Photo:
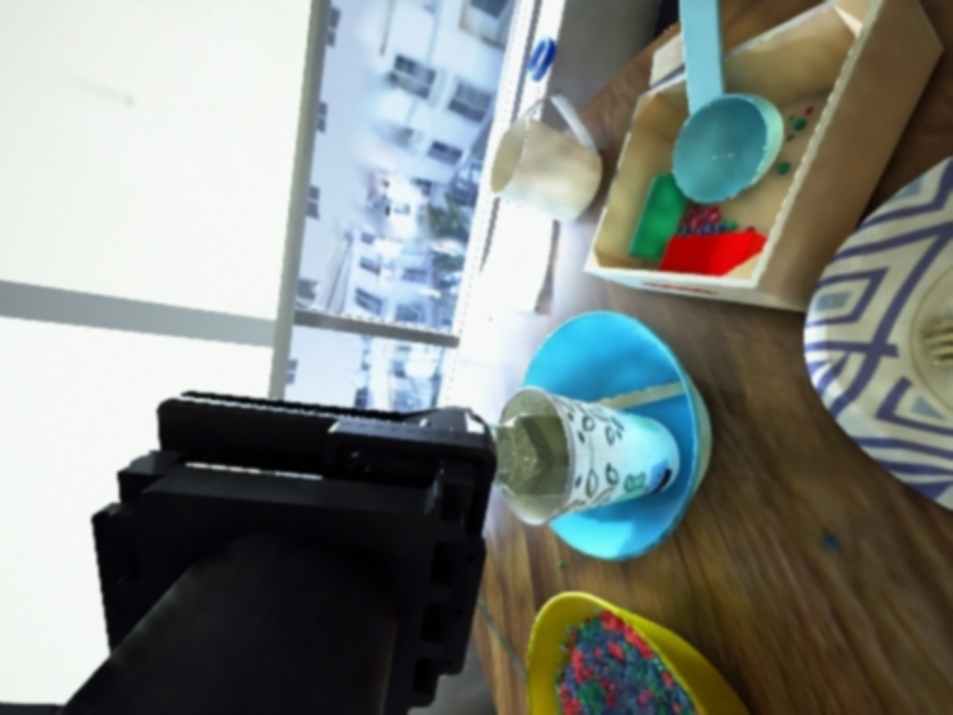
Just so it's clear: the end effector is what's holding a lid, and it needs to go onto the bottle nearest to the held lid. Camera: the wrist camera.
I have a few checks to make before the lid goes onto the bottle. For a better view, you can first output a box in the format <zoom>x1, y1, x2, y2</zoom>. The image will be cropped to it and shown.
<zoom>400, 370, 590, 560</zoom>
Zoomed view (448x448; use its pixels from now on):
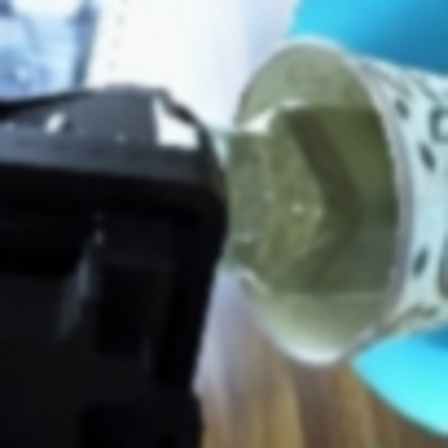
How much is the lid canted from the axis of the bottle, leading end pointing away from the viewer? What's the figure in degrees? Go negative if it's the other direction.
7
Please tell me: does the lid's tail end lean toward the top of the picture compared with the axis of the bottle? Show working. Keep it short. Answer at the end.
Leading end at (172, 191)
10 mm back along its center line: (137, 198)
If it were straight, that would be at (134, 191)
The difference has a component of 7.1 px toward the bottom of the picture
At about 4.43 px/mm, that's 7.1 / 4.43 = 1.6 mm
Its tail end leans asin(1.6 / 10) = 9° that way, so its leading end points toward the top of the picture
So: no
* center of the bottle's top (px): (202, 197)
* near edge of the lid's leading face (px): (227, 189)
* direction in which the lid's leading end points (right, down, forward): [0.83, 0.01, 0.56]
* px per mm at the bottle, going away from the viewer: 1.7
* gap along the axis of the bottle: 15.9 mm
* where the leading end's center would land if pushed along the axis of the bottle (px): (230, 192)
